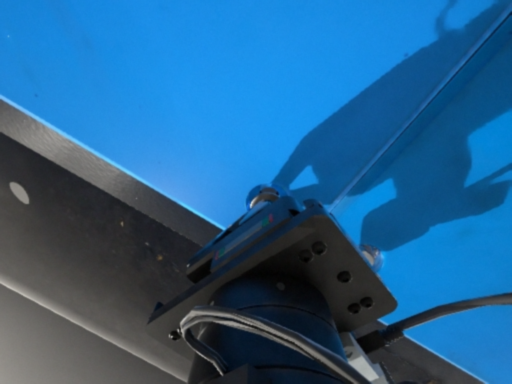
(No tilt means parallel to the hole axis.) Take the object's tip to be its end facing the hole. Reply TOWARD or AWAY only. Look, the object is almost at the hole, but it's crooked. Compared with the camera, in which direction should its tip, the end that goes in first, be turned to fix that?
AWAY
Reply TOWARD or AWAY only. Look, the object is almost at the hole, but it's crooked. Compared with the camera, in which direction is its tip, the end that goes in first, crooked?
TOWARD
